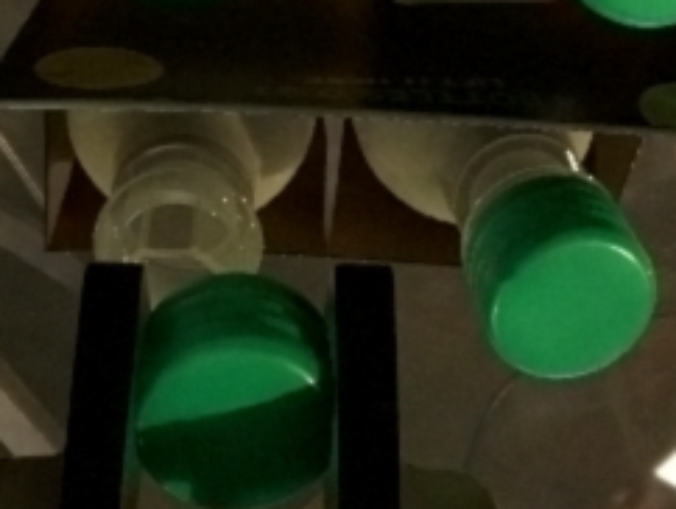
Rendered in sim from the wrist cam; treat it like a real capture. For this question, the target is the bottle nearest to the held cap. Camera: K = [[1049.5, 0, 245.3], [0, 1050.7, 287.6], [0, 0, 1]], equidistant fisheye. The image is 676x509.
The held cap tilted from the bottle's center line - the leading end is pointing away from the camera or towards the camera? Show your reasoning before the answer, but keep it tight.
If it were straight, the held cap would be seen about 37° from end-on
It's seen about 32° from end-on
Its rear end leans 37 - 32 = 5° towards the camera, so its leading end points away from the camera
=> Away
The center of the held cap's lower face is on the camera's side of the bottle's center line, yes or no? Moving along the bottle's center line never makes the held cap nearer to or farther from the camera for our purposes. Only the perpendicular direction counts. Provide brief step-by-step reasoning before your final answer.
Leading end at [235, 355], bottle at [172, 307]
Gap along the axis ≈ 8.6 mm
Pushed straight on, it lands at [235, 318]
Its miss has a component of 7.8 px away from the camera
Scale that way ≈ 6.02 px/mm
Offset = 7.8 / 6.02 = 1.3 mm
=> No
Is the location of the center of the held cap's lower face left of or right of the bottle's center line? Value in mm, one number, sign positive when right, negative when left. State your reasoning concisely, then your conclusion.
Leading end at [235, 355], bottle at [172, 307]
Gap along the axis ≈ 8.6 mm
Pushed straight on, it lands at [235, 318]
Its miss has a component of 63.3 px right
Scale that way ≈ 7.31 px/mm
Offset = 63.3 / 7.31 = 8.7 mm
=> 8.7
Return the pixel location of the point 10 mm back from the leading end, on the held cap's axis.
[235, 398]
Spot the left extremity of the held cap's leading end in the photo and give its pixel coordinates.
[137, 351]
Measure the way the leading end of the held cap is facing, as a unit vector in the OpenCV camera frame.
[-0.01, -0.47, 0.88]
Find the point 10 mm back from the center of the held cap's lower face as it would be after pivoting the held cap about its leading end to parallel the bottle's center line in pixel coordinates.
[235, 404]
